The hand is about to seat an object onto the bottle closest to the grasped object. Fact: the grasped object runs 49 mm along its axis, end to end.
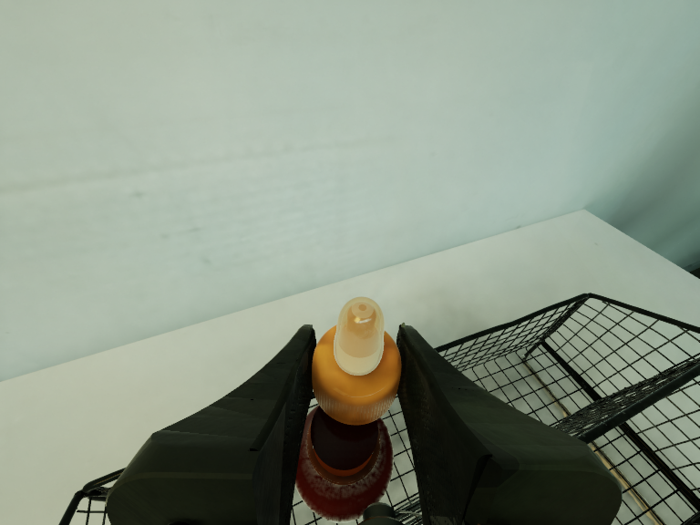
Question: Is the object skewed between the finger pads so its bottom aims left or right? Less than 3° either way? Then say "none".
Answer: none
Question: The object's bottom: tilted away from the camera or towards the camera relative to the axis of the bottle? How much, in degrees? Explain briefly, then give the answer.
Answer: If it were straight, the object would be seen about 21° from end-on
It's seen about 22° from end-on
Its back end leans 22 - 21 = 1° away from the camera, so its bottom points towards the camera
Answer: Towards, 1°
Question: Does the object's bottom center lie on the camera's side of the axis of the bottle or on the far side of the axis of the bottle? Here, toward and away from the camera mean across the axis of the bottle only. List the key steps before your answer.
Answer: Bottom at [355, 378], bottle at [344, 428]
Gap along the axis ≈ 6.6 mm
Pushed straight on, it lands at [354, 384]
Its miss has a component of 44.3 px away from the camera
Scale that way ≈ 2.82 px/mm
Offset = 44.3 / 2.82 = 15.7 mm
Answer: Far side
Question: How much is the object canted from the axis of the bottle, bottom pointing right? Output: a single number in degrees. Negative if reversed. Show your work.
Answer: Bottom at [355, 378]
30 mm back along its center line: [357, 338]
If it were straight, that would be at [358, 340]
The difference has a component of 0.4 px left
At about 3.26 px/mm, that's 0.4 / 3.26 = 0.1 mm
Its back end leans asin(0.1 / 30) = 0° that way
Answer: 0
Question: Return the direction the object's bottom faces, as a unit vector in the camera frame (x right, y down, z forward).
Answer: [-0.02, 0.70, 0.71]
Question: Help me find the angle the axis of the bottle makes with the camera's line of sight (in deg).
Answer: 13°
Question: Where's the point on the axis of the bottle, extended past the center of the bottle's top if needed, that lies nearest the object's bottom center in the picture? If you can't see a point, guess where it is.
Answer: [344, 423]
